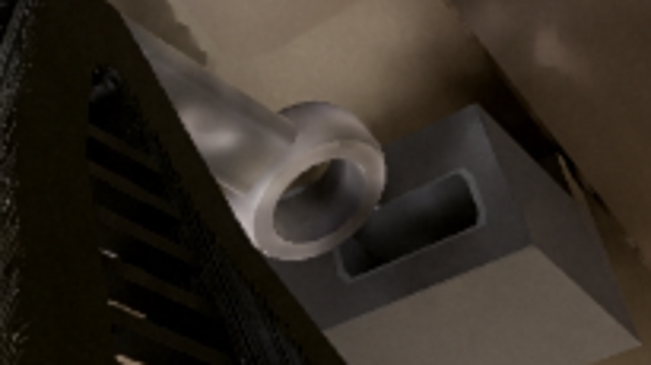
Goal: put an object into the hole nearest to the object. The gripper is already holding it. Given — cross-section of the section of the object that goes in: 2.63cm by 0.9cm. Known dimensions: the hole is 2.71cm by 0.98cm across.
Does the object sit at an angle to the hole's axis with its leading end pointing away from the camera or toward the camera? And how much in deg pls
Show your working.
Leading end at [350, 205]
30 mm back along its center line: [243, 144]
If it were straight, that would be at [247, 121]
The difference has a component of 8.6 px toward the camera
At about 4.88 px/mm, that's 8.6 / 4.88 = 1.8 mm
Its rear end leans asin(1.8 / 30) = 3° that way, so its leading end points away from the camera
=> 3 degrees away
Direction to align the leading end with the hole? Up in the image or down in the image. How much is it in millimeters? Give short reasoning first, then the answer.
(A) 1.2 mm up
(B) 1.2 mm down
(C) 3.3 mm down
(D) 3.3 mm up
Leading end at [350, 205], hole at [404, 225]
Gap along the axis ≈ 15.5 mm
Pushed straight in, it lands at [397, 244]
Its miss has a component of 18.8 px down in the image
Scale that way ≈ 5.75 px/mm
Offset = 18.8 / 5.75 = 3.3 mm
=> D
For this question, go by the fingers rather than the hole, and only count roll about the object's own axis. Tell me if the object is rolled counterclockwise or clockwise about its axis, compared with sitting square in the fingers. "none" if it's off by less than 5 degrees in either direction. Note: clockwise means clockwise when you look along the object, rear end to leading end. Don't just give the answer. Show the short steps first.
Across its leading end, its midline runs from [327, 230] to [373, 180]
Square in the fingers, that would run from [322, 220] to [379, 190]
So it's rolled about 19° counterclockwise
=> Counterclockwise
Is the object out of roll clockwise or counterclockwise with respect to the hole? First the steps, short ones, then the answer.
Across its leading end, its midline runs from [327, 230] to [373, 180]
Matched to the hole, that would run from [322, 219] to [379, 190]
So it's rolled about 20° counterclockwise
=> Counterclockwise
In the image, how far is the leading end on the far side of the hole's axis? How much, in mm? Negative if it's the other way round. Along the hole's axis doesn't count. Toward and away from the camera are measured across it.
-0.8
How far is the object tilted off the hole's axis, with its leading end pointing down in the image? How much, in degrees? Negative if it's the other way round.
-6
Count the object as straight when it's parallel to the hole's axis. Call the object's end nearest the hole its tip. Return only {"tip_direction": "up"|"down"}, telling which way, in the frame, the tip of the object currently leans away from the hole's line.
{"tip_direction": "up"}
